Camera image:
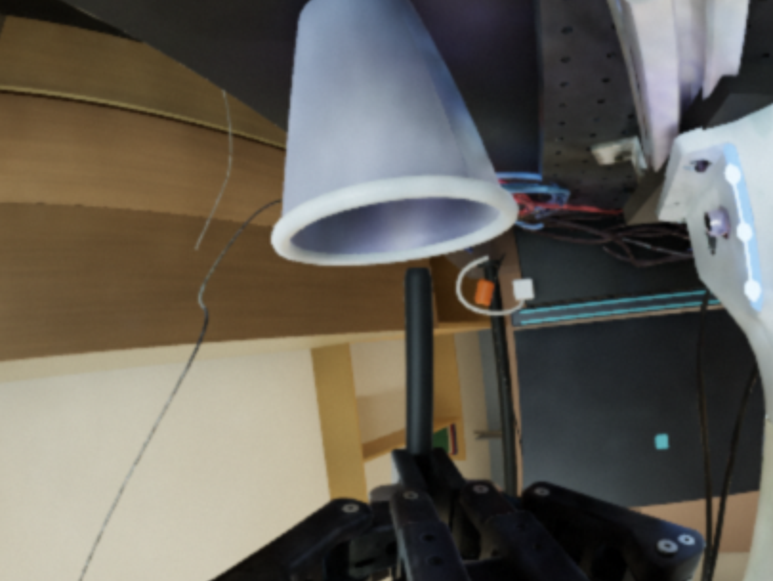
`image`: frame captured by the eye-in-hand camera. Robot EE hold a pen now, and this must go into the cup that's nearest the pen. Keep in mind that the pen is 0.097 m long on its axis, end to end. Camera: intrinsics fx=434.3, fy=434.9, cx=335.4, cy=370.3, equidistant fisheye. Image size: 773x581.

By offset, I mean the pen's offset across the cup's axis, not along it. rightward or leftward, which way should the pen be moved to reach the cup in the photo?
leftward

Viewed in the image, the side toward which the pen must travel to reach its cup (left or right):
Left

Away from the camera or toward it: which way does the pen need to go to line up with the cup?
toward

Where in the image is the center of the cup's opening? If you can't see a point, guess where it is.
[396, 238]

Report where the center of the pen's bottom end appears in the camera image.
[417, 269]

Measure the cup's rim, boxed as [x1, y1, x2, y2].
[286, 199, 505, 264]

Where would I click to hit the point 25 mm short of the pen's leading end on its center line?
[419, 335]

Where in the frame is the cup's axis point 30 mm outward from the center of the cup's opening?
[408, 320]

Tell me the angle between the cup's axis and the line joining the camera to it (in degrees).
75 degrees

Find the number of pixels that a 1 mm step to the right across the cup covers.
2.8

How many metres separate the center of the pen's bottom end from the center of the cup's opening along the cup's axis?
0.0104 m

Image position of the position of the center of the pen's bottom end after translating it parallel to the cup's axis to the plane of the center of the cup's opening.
[413, 242]
